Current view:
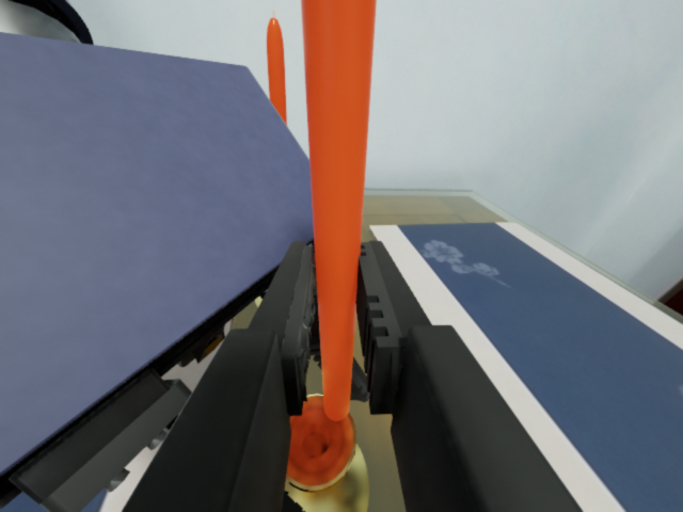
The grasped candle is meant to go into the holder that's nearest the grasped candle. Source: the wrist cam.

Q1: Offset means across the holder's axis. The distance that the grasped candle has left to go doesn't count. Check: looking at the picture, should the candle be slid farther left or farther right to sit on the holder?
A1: Farther left
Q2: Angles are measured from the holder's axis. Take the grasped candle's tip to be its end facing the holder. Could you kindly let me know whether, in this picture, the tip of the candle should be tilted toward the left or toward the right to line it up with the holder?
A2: The tip should be tilted toward the left.
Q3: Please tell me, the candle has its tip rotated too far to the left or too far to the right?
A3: Too far to the right.
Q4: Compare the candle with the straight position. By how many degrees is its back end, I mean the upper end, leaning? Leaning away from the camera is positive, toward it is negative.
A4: -1.7°
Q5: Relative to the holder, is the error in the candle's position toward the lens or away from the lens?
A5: Away from the lens
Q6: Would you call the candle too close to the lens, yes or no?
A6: No
